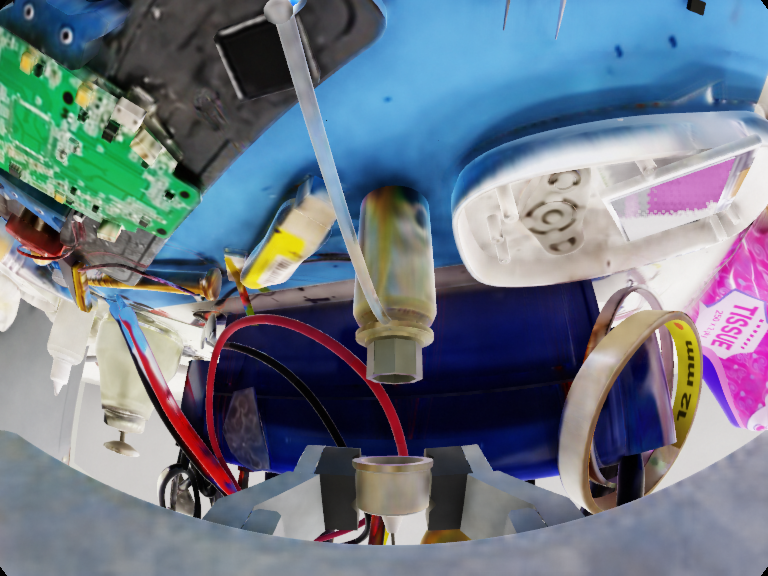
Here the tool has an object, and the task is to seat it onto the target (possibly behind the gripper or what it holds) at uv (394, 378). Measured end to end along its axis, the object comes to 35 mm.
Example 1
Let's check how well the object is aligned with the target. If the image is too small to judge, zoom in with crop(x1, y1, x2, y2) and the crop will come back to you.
crop(260, 316, 520, 576)
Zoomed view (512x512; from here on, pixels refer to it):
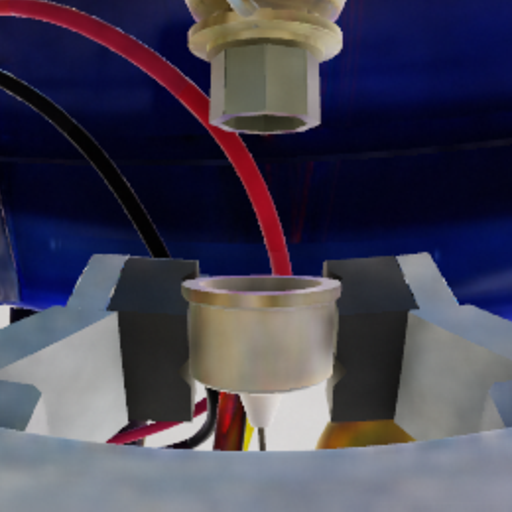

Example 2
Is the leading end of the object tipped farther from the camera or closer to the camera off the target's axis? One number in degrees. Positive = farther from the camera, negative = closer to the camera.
-5

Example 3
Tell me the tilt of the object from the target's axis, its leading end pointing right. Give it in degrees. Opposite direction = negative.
-1

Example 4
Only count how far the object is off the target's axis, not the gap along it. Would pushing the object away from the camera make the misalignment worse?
Yes

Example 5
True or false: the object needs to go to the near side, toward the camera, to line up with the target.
True
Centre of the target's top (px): (264, 123)
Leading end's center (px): (261, 283)
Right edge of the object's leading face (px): (340, 282)
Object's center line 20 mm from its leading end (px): (260, 430)
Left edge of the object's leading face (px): (182, 282)
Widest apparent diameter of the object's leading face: 159 px
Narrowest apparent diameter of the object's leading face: 20 px
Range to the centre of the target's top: 8.1 cm
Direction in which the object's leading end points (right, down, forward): [0.00, -0.92, 0.39]

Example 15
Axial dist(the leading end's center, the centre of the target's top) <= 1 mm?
No
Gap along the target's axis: 20.1 mm
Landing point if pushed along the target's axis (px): (263, 129)
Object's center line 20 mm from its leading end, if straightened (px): (259, 434)
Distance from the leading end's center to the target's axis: 3.8 mm
